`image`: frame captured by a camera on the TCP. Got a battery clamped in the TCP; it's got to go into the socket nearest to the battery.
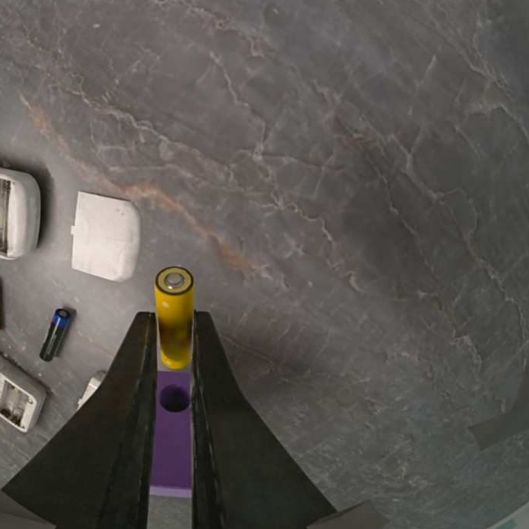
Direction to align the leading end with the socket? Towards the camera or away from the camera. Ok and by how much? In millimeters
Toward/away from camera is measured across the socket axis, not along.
5.2 mm away

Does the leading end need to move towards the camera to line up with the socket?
no

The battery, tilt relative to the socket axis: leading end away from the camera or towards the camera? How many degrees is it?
1° away

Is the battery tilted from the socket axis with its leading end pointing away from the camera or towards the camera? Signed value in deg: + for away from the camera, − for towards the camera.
1
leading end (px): (176, 357)
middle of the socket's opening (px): (175, 397)
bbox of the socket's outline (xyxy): [158, 384, 191, 412]
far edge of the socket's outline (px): (175, 384)
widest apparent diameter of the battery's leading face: 30 px
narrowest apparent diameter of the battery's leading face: 25 px
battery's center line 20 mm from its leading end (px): (175, 327)
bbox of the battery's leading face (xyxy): [161, 345, 190, 370]
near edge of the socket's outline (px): (174, 412)
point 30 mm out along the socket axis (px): (175, 370)
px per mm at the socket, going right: 2.2
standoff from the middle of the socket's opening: 50.0 mm
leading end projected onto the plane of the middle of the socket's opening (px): (175, 407)
